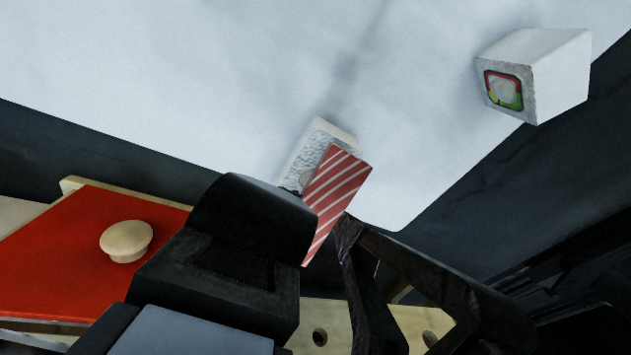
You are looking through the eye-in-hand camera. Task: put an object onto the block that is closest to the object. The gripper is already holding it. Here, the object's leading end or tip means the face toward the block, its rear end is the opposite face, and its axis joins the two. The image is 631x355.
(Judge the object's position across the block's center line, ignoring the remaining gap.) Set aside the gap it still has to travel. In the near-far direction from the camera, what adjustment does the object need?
Move it nearer the camera.
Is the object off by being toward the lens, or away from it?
Away from the lens, 2 mm.
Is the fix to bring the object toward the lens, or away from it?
Toward the lens, 2 mm.
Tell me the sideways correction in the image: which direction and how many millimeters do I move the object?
Left, 3 mm
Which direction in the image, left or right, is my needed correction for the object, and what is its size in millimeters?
Left, 3 mm
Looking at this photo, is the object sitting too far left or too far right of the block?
It's sitting too far right.
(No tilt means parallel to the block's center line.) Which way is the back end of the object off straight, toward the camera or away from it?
Toward the camera, by 16°.
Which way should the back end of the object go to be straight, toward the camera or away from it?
Away from the camera, by 16°.
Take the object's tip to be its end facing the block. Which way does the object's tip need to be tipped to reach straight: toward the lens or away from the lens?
Toward the lens, by 16°.
